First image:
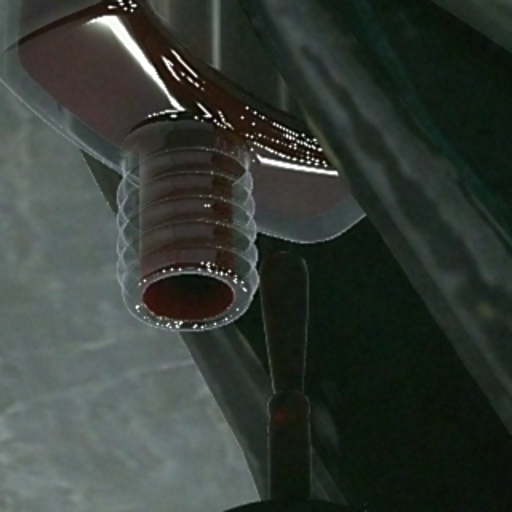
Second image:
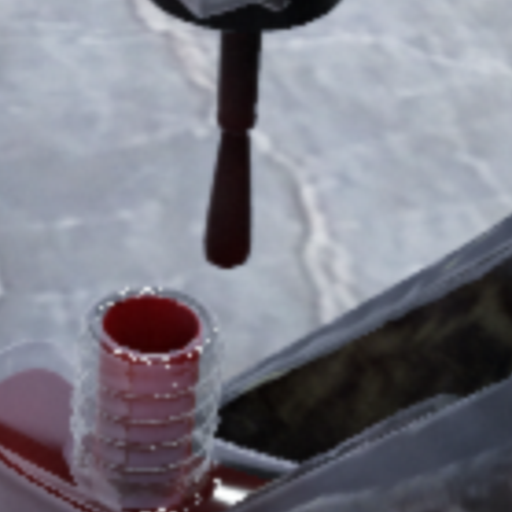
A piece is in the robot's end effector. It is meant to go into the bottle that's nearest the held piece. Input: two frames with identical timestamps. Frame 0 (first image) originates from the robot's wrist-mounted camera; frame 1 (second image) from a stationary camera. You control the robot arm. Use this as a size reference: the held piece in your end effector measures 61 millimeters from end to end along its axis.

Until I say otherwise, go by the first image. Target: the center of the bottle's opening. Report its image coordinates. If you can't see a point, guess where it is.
(188, 298)
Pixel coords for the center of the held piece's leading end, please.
(283, 260)
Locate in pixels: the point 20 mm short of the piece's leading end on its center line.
(287, 483)
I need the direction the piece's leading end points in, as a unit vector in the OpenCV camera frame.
[-0.02, -0.81, 0.59]
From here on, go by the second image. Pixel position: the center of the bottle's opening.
(151, 324)
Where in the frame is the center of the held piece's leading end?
(226, 260)
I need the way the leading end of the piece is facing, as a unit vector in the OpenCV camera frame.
[-0.01, 0.78, 0.62]
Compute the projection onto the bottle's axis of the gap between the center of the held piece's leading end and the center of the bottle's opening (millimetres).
0 mm
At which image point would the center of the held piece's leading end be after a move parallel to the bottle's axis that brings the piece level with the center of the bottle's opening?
(226, 263)
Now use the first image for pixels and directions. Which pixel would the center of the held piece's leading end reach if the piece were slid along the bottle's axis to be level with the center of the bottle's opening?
(283, 256)
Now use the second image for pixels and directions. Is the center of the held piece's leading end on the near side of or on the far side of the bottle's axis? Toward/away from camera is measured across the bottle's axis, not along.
Far side
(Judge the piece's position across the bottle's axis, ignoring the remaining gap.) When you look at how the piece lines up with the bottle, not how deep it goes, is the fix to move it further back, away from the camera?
No
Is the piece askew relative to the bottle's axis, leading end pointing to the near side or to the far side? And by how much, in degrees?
Near side, 2°
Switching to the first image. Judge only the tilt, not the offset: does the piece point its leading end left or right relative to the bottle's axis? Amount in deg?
0°
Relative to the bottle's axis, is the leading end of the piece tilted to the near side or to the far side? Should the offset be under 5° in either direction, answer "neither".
neither
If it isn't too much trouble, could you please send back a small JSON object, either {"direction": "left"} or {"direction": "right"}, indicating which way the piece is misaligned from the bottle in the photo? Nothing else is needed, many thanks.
{"direction": "right"}
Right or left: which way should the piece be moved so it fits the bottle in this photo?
left
